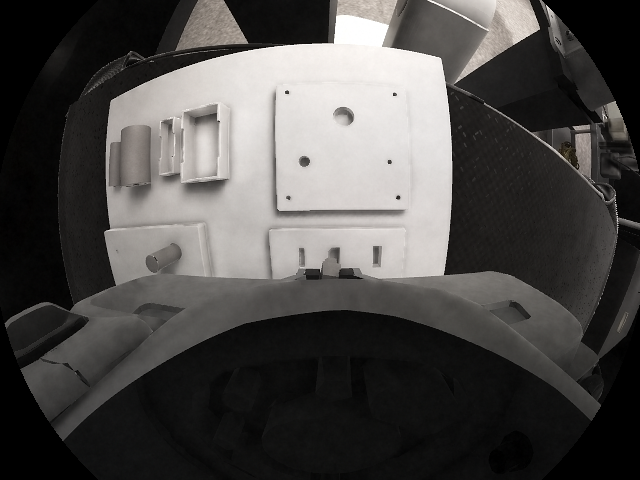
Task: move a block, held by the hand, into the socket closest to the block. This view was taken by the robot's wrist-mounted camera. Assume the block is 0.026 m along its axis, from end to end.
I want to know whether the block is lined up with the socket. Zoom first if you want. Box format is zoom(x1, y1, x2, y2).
zoom(270, 200, 370, 300)
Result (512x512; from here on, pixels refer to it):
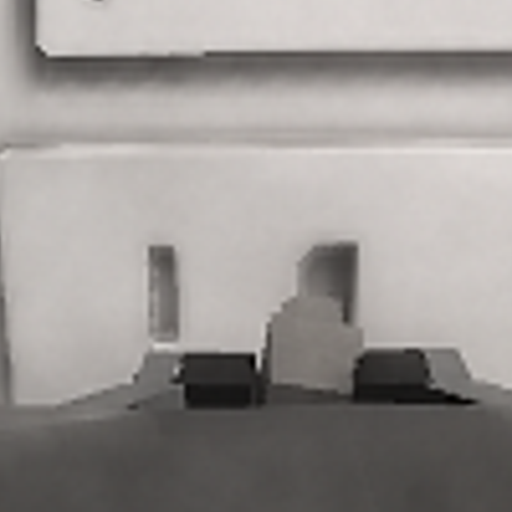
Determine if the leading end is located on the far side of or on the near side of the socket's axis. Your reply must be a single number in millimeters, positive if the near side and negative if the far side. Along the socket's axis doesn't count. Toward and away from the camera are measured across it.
+1.6
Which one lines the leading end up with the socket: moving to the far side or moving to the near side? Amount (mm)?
1.6 mm to the far side
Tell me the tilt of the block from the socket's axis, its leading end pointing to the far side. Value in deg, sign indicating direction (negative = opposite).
-12.1
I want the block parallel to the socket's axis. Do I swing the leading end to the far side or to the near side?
Far side
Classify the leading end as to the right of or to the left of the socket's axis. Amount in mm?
4.8 mm left
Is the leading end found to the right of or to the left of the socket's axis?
Left
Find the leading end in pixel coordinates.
(300, 344)
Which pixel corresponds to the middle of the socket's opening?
(326, 297)
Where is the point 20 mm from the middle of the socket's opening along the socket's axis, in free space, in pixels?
(333, 339)
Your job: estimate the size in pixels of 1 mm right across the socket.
6.1
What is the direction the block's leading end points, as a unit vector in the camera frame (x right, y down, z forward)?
[0.02, -0.44, 0.90]
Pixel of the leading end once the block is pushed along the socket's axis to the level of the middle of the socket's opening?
(296, 291)
